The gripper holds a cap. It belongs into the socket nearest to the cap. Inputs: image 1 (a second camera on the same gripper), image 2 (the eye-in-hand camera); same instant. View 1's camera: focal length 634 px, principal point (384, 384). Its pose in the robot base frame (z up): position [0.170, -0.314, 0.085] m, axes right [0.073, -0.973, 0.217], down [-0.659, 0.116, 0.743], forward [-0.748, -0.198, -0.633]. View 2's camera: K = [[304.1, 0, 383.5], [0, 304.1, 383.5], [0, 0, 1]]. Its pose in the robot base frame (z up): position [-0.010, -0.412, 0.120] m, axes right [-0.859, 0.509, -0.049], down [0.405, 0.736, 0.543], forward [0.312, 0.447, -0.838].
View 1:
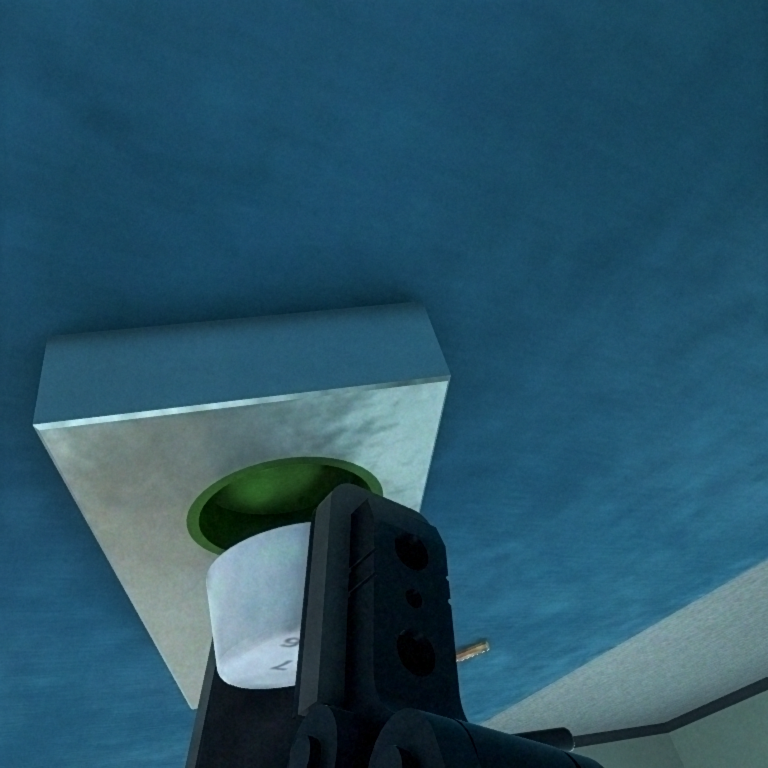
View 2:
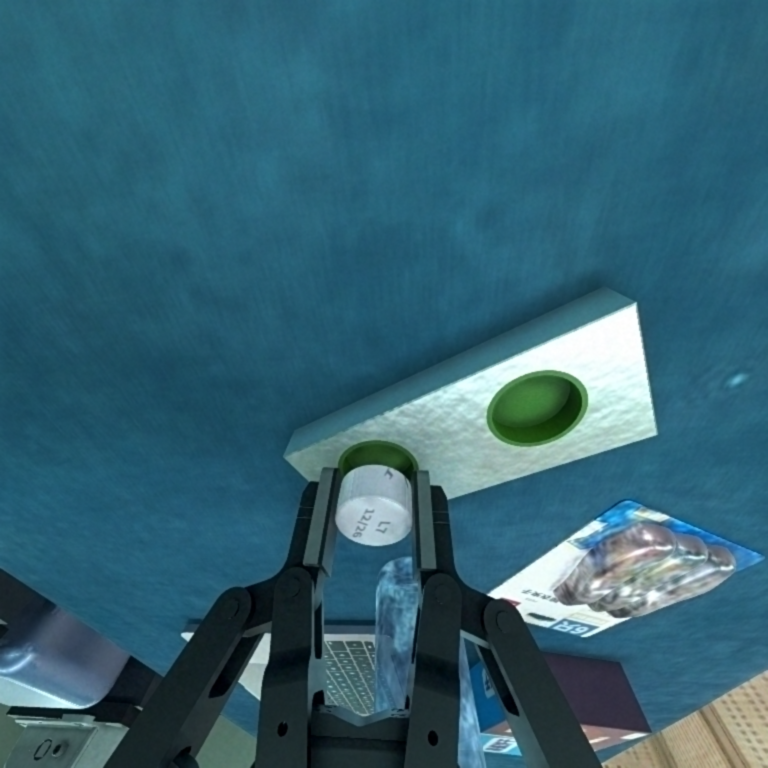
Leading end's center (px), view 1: (293, 564)
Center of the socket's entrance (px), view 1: (288, 514)
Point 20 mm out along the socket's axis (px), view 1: (301, 610)
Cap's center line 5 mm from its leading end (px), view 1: (297, 589)
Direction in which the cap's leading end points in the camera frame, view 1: [-0.25, -0.75, 0.61]
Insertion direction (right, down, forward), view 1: [-0.22, -0.74, 0.63]
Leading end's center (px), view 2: (376, 490)
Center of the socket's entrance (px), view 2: (378, 470)
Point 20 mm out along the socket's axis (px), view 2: (375, 506)
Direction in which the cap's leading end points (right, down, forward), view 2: [0.05, -0.50, 0.86]
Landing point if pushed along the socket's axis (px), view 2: (377, 471)
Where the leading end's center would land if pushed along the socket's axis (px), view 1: (286, 513)
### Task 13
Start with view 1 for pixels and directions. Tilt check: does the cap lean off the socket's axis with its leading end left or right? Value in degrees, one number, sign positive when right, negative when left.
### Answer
-2
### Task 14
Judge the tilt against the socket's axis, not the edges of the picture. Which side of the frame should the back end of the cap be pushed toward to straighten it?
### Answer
Left
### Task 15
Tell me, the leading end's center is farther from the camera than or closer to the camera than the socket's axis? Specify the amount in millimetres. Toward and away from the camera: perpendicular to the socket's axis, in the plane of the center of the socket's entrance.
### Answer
0 mm
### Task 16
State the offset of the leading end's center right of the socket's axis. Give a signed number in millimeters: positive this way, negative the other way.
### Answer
0
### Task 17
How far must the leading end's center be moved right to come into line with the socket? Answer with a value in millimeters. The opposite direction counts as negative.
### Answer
0
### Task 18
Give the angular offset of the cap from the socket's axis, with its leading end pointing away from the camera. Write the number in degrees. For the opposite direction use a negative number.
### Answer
-1
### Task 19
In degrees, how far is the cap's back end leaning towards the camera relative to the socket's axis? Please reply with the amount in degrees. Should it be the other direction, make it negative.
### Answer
-1
